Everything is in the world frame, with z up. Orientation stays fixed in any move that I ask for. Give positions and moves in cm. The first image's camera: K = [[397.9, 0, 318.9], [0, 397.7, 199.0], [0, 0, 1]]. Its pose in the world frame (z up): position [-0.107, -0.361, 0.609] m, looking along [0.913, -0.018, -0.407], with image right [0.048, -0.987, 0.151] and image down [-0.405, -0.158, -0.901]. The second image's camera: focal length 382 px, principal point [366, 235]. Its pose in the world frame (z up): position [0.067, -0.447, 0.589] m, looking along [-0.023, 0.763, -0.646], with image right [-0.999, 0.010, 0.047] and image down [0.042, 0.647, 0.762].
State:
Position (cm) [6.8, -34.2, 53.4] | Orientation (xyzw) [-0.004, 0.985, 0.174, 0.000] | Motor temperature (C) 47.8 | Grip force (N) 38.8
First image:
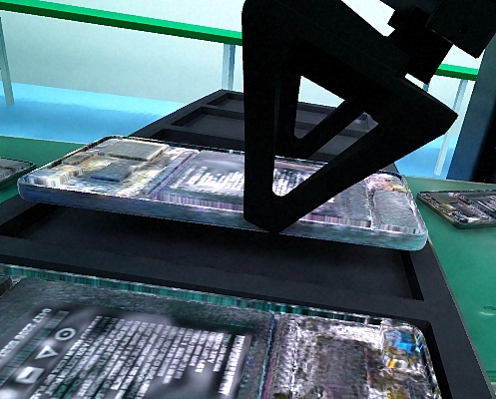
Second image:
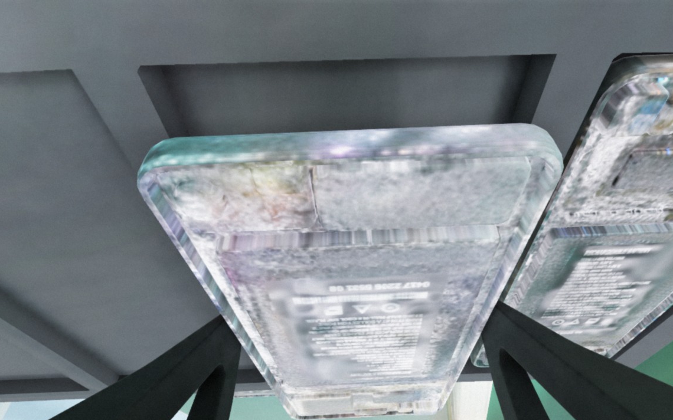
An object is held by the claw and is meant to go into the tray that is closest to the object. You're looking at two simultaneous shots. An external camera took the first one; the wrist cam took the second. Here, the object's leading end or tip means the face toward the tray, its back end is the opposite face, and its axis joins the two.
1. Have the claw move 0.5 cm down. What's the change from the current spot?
[0.0, 0.0, -0.5]
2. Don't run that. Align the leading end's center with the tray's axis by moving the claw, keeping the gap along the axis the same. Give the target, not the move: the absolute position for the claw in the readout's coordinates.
[6.9, -33.8, 53.4]
